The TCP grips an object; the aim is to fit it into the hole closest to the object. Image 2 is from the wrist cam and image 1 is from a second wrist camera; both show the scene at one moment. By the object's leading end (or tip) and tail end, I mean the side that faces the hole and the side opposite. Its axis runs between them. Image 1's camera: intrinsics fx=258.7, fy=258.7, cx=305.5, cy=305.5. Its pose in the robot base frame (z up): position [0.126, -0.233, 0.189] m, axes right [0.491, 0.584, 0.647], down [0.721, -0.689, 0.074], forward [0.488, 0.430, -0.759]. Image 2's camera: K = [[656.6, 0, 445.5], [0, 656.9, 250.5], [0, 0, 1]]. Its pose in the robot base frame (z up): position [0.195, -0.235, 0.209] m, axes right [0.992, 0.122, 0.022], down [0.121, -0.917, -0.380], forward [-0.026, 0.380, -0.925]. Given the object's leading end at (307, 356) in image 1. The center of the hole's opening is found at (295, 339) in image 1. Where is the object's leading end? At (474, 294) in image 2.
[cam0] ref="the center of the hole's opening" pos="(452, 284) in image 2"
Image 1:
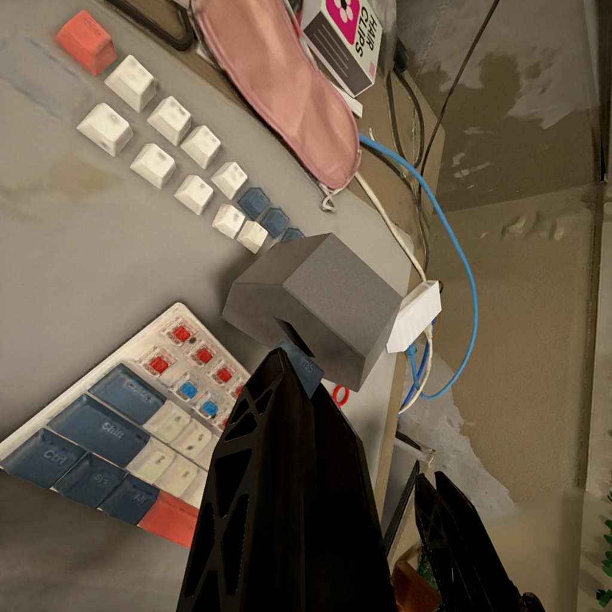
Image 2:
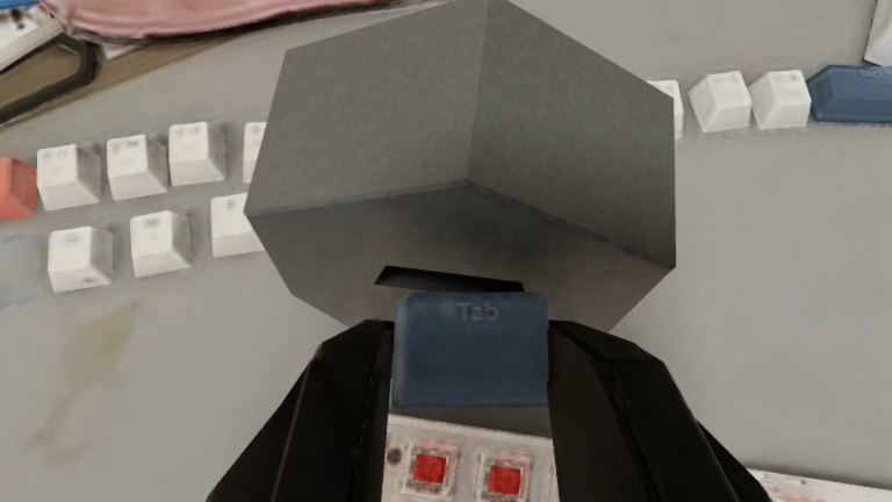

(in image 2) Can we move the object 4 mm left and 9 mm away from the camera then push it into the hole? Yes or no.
No. Tilt the object's tail end 8° left and 4° towards the camera, pivoting on its leading end. Then make that move, and push it straight in.
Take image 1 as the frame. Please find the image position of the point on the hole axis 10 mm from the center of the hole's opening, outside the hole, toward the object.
(282, 355)
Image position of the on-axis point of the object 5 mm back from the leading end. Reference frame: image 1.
(300, 365)
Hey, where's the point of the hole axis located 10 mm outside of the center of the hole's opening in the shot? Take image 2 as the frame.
(445, 337)
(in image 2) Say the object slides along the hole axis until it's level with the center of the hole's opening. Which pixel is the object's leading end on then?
(477, 269)
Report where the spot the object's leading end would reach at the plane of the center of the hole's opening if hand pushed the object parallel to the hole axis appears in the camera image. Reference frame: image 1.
(312, 348)
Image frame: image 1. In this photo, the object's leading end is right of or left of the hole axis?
Right
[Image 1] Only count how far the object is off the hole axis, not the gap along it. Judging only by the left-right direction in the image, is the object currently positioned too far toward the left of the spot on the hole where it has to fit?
No
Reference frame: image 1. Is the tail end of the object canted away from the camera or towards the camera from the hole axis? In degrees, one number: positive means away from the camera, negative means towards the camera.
7
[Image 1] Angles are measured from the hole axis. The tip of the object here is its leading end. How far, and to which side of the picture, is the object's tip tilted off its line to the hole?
4° to the left
